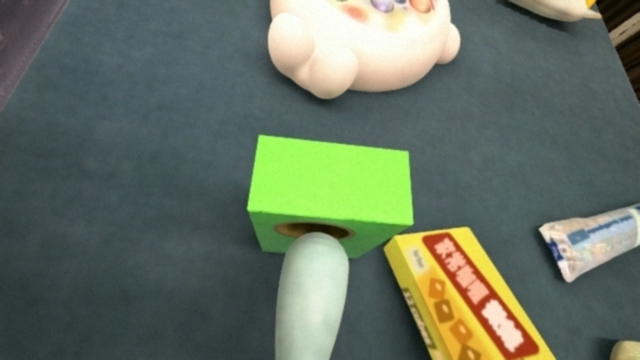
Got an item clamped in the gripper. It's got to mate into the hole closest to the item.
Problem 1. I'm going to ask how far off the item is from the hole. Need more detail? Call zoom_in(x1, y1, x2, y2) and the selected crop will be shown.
zoom_in(230, 130, 460, 360)
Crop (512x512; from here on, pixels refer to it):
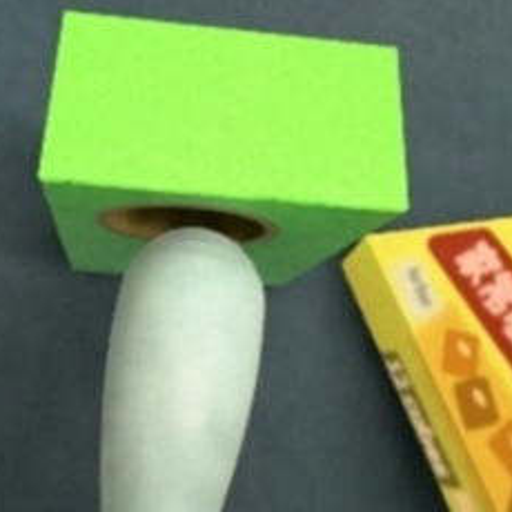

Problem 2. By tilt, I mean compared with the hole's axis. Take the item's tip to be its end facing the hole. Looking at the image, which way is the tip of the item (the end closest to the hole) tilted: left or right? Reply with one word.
right

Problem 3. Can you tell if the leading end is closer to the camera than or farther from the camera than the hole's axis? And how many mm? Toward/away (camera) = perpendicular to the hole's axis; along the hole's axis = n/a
Unclear from this view: somewhere between 4 mm closer and 6 mm farther. I'd look again from closer, or from another side.

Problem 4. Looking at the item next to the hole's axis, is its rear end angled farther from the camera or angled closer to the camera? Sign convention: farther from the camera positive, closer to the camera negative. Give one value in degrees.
-8

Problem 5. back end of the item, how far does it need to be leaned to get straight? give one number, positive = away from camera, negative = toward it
+8°

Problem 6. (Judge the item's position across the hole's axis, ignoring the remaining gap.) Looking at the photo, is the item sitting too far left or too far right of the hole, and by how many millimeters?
Too far right, 4 mm

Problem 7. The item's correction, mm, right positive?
-4 mm

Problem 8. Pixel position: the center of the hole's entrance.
[187, 227]

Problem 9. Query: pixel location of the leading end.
[202, 231]

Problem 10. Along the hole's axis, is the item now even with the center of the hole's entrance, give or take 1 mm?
yes

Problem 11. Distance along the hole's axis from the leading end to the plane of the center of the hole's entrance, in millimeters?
1 mm

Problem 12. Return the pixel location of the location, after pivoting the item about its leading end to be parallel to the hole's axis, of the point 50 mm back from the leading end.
[189, 476]

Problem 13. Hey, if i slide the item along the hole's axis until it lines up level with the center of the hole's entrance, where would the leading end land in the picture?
[202, 228]
